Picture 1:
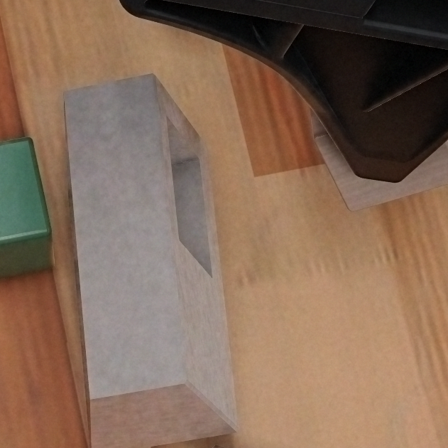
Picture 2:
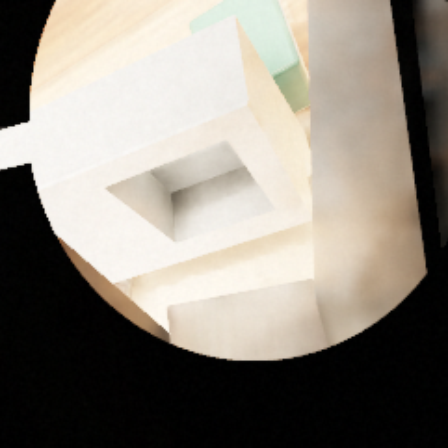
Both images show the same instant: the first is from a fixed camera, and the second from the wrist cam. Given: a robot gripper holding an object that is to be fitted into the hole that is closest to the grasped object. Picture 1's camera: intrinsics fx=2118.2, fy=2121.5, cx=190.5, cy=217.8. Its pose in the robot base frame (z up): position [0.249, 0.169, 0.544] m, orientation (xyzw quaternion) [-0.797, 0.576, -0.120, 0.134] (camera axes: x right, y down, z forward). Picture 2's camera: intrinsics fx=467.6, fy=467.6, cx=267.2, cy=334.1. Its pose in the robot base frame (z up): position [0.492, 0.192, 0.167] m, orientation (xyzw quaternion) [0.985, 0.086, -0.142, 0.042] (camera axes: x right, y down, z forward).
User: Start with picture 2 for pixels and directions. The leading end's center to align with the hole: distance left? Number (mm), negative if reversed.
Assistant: 7.8
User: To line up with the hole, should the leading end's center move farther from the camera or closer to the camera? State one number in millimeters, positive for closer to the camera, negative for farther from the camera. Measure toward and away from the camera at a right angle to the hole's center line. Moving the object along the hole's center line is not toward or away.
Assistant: -5.9
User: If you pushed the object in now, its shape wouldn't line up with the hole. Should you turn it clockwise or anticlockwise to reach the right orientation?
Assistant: Turn it anticlockwise.
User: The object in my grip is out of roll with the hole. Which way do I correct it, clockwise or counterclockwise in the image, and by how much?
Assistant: Counterclockwise, by 21°.
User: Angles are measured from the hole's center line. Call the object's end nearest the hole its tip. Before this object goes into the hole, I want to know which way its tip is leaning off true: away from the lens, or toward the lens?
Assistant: Away from the lens
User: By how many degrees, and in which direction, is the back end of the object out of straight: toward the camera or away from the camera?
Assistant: 5°, toward the camera
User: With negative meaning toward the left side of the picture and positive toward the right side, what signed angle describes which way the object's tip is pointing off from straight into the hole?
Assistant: -3°
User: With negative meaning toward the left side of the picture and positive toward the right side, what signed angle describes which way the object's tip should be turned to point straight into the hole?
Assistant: +3°
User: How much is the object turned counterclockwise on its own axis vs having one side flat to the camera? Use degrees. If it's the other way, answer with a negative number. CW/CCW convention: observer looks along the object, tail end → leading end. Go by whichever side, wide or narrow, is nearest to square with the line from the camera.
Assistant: -1
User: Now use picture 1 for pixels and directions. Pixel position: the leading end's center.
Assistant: [324, 132]
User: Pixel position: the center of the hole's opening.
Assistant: [189, 198]
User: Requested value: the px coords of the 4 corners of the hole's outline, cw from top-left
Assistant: [166, 114], [199, 159], [212, 278], [179, 240]
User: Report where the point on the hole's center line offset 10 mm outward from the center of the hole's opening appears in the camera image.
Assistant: [228, 190]
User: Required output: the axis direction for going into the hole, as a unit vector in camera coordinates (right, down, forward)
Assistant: [-0.96, 0.18, 0.21]
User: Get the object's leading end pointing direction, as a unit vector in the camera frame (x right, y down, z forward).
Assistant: [-0.93, 0.28, 0.23]
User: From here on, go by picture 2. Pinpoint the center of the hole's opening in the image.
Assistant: [197, 199]
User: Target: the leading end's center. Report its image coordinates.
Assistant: [244, 319]
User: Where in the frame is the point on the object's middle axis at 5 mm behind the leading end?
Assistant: [248, 339]
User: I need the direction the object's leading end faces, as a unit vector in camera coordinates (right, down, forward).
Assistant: [-0.20, -0.91, 0.37]
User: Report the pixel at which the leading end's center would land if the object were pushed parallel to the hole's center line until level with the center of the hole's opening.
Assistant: [226, 183]
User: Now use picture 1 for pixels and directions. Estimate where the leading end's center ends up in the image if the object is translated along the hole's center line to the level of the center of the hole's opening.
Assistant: [183, 159]
